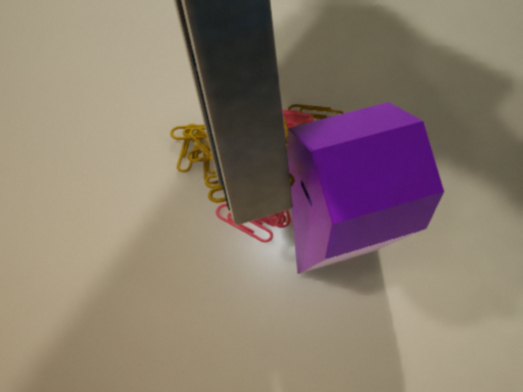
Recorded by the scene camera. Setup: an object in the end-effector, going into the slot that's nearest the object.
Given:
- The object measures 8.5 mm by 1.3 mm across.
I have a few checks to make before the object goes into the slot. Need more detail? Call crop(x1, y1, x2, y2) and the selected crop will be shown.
crop(180, 130, 330, 280)
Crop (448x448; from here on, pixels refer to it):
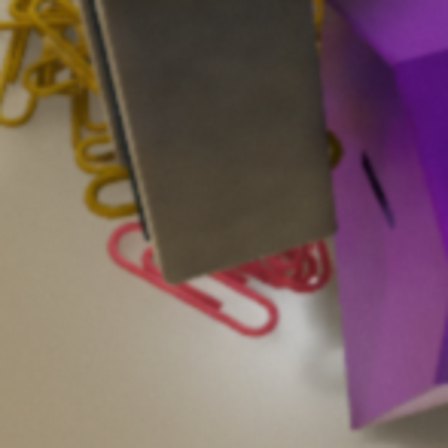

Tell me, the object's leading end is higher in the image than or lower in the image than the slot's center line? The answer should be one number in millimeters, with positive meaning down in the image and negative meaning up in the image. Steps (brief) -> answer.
Leading end at (341, 142), slot at (377, 190)
Gap along the axis ≈ 1.9 mm
Pushed straight in, it lands at (357, 138)
Its miss has a component of 55.9 px up in the image
Scale that way ≈ 8.98 px/mm
Offset = 55.9 / 8.98 = 6.2 mm
Answer: -6.2

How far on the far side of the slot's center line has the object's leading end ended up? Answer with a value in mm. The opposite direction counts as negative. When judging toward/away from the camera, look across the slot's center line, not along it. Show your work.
Leading end at (341, 142), slot at (377, 190)
Gap along the axis ≈ 1.9 mm
Pushed straight in, it lands at (357, 138)
Its miss has a component of 5.9 px away from the camera
Scale that way ≈ 2.21 px/mm
Offset = 5.9 / 2.21 = 2.7 mm
Answer: +2.7

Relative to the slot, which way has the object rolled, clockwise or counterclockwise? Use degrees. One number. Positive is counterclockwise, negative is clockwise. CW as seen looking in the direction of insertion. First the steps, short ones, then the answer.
Across its leading end, its midline runs from (331, 124) to (350, 161)
Matched to the slot, that would run from (331, 120) to (350, 164)
So it's rolled about 11° counterclockwise
Answer: +11

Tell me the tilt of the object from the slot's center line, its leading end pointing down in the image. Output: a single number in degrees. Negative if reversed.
+1
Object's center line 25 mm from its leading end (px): (125, 196)
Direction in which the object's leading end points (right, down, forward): [0.95, -0.24, 0.18]
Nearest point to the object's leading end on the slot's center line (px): (361, 194)
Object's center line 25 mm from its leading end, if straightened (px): (126, 201)
